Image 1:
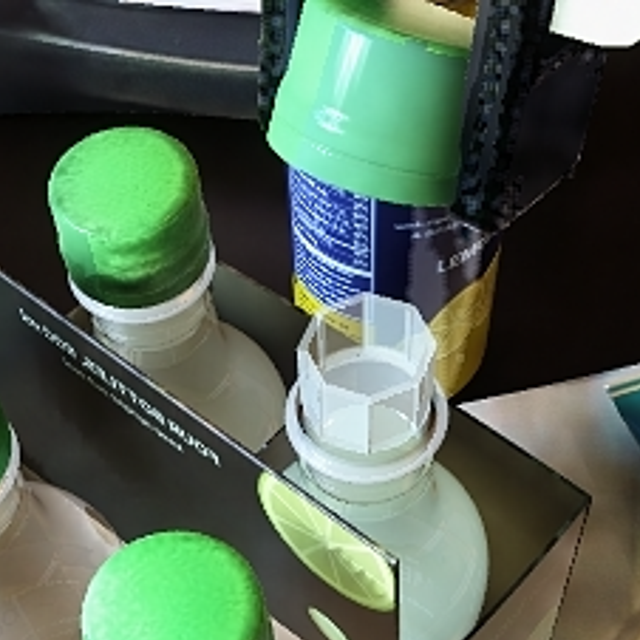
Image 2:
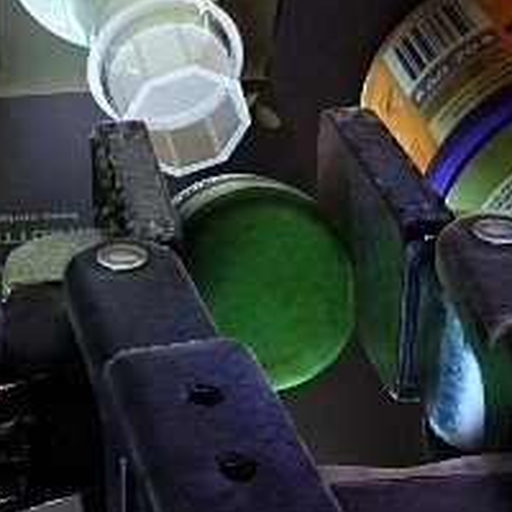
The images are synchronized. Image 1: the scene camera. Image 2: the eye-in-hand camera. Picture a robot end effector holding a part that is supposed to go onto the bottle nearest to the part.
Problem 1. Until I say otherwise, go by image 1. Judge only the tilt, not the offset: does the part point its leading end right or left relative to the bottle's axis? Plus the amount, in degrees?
left, 17°

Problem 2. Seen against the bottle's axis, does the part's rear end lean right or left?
right

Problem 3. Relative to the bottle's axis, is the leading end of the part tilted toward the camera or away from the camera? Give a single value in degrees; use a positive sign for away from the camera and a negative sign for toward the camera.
-28

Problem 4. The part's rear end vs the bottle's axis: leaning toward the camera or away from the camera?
away

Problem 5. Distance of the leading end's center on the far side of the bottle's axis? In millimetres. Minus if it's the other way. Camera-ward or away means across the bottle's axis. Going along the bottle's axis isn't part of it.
0
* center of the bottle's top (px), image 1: x=366, y=346
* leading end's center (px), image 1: x=367, y=163
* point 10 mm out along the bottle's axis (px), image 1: x=367, y=303
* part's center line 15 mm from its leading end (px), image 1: x=405, y=38
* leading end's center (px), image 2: x=236, y=270
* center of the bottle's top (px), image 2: x=186, y=122
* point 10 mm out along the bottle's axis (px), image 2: x=199, y=158
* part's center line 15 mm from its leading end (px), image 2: x=258, y=287
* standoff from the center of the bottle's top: 36 mm
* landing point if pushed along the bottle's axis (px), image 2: x=183, y=120
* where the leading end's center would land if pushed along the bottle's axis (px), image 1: x=366, y=344

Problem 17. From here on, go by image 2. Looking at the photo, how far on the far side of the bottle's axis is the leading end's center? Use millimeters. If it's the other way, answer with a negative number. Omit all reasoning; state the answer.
0

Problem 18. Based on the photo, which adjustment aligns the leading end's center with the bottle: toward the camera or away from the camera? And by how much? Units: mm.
0 mm
